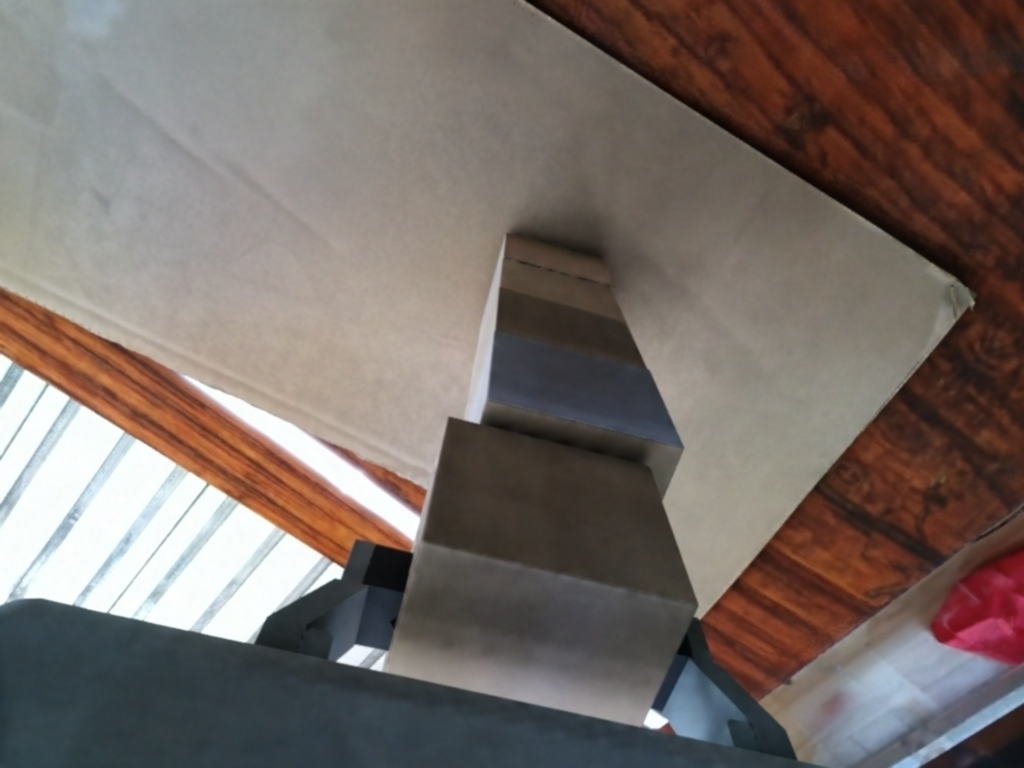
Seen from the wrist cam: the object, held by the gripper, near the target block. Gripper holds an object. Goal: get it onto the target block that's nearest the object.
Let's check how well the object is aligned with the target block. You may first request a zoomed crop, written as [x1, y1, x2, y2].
[300, 288, 780, 768]
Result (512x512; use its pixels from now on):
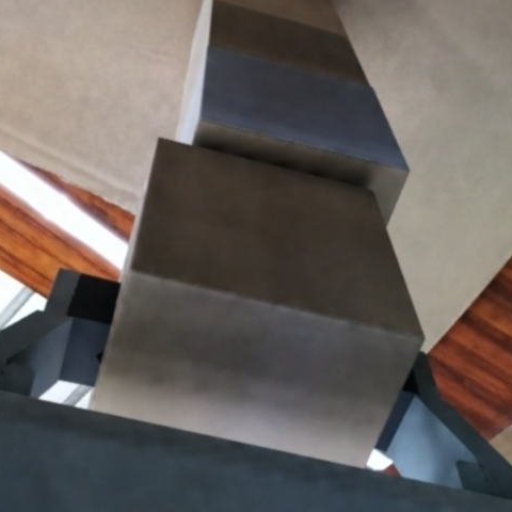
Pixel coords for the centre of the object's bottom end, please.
(235,257)
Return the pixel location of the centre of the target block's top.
(273,239)
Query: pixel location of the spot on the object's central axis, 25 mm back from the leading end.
(236,315)
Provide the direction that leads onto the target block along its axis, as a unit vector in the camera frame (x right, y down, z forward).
[0.01, -0.39, 0.92]
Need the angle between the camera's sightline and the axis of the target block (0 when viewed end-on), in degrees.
33°
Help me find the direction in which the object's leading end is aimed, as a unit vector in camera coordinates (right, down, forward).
[0.00, -0.38, 0.93]
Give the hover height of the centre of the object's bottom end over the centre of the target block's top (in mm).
3.3 mm
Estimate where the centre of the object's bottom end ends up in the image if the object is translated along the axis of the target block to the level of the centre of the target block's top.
(235,250)
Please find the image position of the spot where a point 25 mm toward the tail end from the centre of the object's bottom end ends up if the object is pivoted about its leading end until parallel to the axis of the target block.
(235,316)
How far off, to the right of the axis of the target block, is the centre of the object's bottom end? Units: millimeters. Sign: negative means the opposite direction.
-10.6
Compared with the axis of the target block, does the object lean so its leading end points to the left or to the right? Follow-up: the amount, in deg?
Left, 1°
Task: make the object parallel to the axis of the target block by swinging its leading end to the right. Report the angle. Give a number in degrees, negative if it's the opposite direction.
1
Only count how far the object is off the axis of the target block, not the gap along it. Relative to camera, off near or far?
Far
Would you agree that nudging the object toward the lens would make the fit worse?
No
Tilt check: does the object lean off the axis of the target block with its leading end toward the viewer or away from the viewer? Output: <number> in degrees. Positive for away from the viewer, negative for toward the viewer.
1
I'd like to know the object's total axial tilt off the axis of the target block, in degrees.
1°
